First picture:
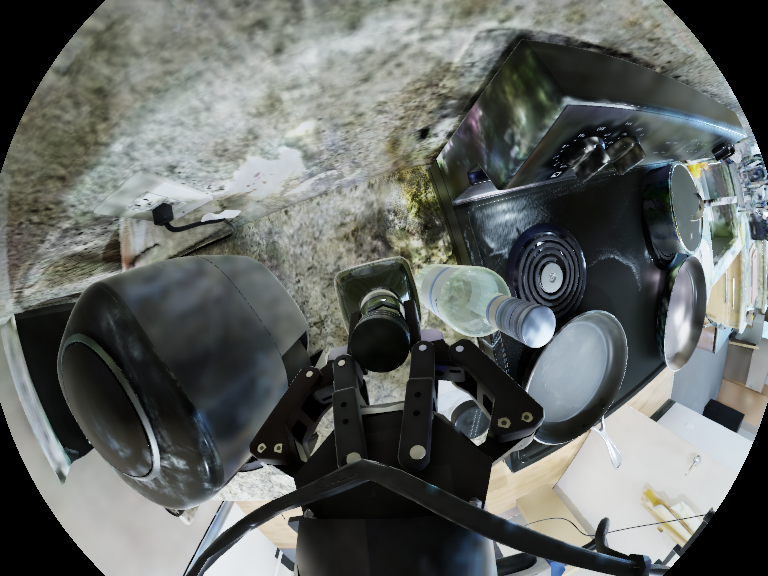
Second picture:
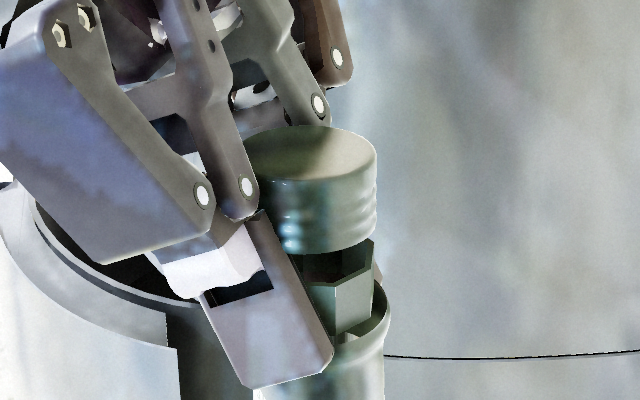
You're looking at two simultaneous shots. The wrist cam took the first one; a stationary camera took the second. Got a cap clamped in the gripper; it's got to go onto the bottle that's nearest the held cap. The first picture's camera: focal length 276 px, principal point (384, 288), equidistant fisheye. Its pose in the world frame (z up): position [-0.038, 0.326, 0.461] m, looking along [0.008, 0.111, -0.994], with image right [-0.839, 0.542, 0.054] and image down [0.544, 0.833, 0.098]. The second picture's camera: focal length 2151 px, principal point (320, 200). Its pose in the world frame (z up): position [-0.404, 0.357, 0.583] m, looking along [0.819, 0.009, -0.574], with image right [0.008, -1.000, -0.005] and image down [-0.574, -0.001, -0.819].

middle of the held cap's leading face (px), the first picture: (382, 335)
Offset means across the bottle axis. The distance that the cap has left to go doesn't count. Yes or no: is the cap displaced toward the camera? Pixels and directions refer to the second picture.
No
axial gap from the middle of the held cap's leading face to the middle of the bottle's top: 5 mm
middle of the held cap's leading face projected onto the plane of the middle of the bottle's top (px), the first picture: (381, 332)
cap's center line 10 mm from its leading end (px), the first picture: (380, 341)
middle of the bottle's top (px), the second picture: (317, 252)
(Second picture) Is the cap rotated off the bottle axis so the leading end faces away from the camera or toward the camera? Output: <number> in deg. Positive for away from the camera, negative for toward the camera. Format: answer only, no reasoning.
-10.2
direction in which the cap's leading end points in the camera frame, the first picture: [0.09, -0.20, 0.98]
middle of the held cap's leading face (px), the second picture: (305, 223)
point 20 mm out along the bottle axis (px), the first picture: (387, 334)
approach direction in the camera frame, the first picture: [-0.05, -0.10, 0.99]
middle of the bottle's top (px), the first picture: (384, 325)
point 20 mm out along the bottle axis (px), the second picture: (317, 177)
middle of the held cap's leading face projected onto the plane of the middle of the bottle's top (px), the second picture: (305, 242)
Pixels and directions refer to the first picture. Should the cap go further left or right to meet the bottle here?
right
